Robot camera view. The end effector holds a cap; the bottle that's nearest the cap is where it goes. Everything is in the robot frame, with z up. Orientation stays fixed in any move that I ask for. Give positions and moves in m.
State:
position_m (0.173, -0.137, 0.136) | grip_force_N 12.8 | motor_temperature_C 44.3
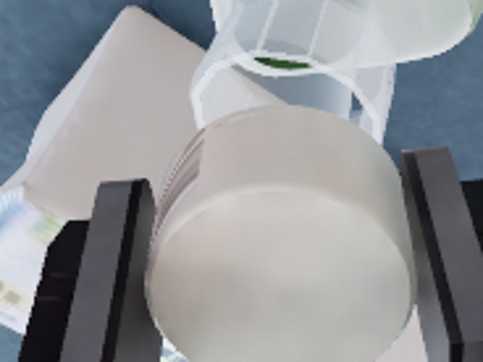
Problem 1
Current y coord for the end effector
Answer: -0.137

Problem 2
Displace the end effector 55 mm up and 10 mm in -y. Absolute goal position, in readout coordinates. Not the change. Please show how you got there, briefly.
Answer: Now at (0.173, -0.137, 0.136)
Move by (0.000, -0.010, 0.055)
x: 0.173 + 0.000 = 0.173
y: -0.137 - 0.010 = -0.147
z: 0.136 + 0.055 = 0.191
Final answer: (0.173, -0.147, 0.191)

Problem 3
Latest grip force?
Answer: 12.8 N
